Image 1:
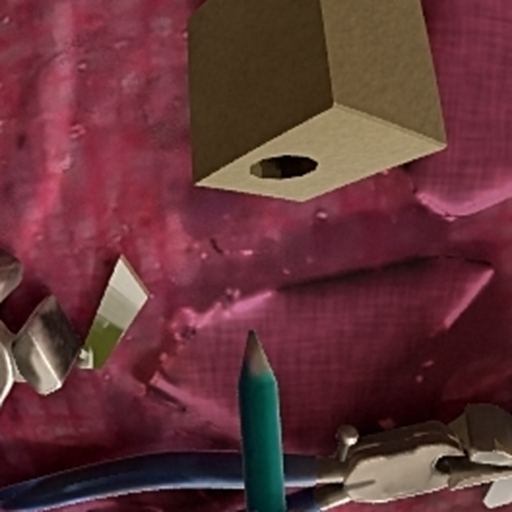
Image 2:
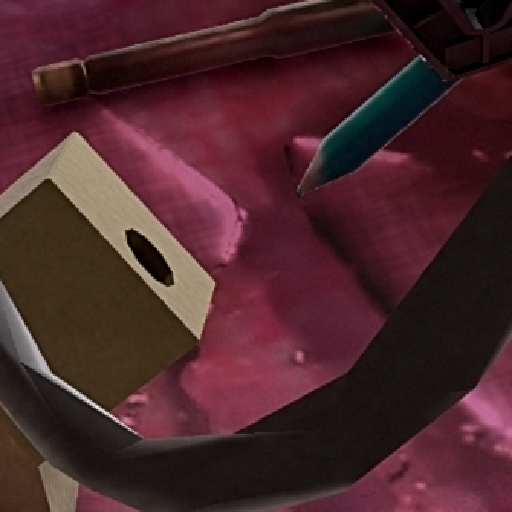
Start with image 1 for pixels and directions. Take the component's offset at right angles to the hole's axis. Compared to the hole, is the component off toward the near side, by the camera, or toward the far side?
Toward the far side, 1.8 mm.

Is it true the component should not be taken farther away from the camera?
Yes

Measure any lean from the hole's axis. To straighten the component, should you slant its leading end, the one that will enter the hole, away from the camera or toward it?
toward

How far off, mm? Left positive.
7.6 mm

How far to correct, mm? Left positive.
-7.6 mm
